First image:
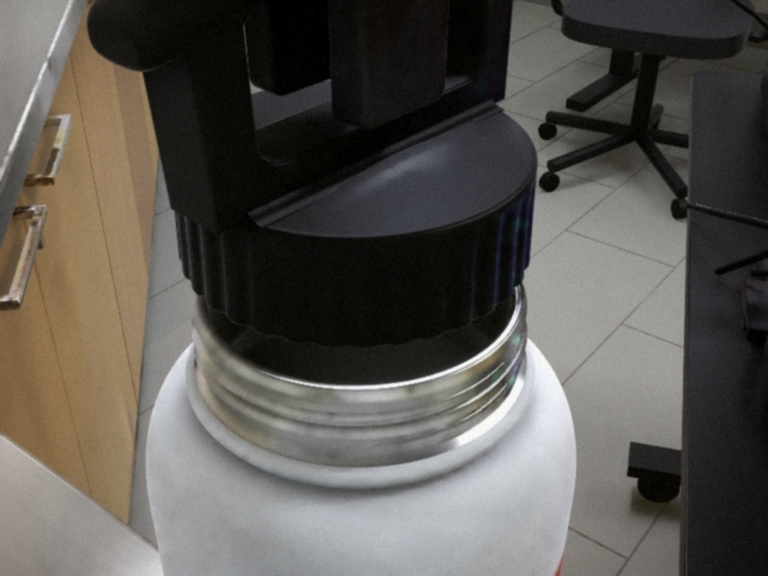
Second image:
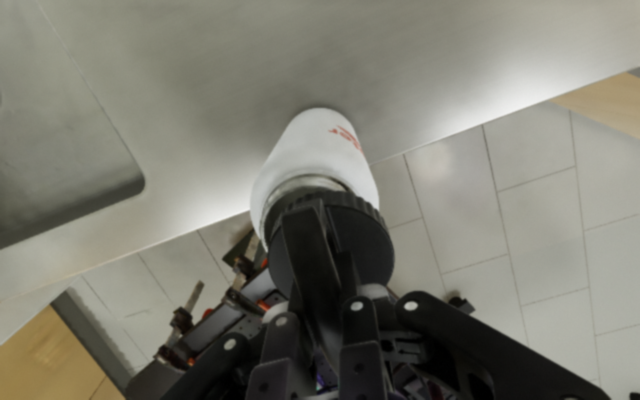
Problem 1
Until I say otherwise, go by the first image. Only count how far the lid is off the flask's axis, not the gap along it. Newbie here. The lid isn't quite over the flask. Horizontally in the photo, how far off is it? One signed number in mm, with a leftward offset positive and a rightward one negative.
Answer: +0.8 mm
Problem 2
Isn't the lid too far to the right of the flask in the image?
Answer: No
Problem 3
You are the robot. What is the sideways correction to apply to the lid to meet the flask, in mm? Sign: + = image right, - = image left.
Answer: +0.8 mm
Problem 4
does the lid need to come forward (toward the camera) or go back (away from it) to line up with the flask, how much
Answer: forward, 12.0 mm
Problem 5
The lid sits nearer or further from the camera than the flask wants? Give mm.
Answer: Further, 12.0 mm.
